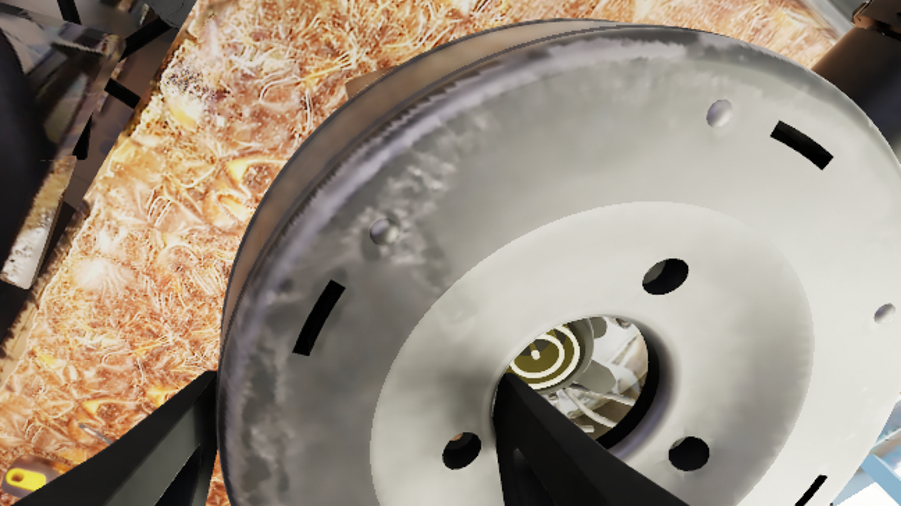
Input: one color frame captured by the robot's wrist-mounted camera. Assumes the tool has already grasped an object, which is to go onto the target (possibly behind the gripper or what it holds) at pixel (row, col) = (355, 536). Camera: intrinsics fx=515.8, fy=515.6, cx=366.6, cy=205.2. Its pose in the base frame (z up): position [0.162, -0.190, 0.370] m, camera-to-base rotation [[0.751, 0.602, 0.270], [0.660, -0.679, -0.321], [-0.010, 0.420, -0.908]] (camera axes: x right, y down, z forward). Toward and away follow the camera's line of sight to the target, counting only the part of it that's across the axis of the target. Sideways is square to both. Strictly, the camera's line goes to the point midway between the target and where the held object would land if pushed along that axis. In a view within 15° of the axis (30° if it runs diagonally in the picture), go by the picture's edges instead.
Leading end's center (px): [533, 340]
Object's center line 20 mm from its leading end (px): [575, 391]
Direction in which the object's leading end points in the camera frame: [-0.15, -0.32, 0.94]
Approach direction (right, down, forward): [0.01, -0.42, 0.91]
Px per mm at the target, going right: 3.4
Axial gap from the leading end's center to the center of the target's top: 17.3 mm
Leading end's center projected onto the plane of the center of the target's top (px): [516, 300]
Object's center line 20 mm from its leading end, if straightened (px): [559, 400]
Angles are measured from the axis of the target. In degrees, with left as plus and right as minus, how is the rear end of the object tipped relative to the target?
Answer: -11°
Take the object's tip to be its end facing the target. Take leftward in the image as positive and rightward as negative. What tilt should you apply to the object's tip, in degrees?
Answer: -11°
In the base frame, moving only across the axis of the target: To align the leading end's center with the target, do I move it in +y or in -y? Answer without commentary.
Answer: -y
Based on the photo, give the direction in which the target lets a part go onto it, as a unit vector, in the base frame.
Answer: [0.00, 0.00, -1.00]
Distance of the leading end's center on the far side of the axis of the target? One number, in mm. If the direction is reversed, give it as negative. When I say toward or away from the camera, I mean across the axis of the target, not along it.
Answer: -21.5
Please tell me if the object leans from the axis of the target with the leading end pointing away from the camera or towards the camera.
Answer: Away
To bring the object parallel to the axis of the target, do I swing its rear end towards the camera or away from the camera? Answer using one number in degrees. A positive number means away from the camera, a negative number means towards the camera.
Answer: 2
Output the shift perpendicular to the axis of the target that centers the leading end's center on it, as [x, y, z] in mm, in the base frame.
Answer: [19.4, -9.3, 0.0]
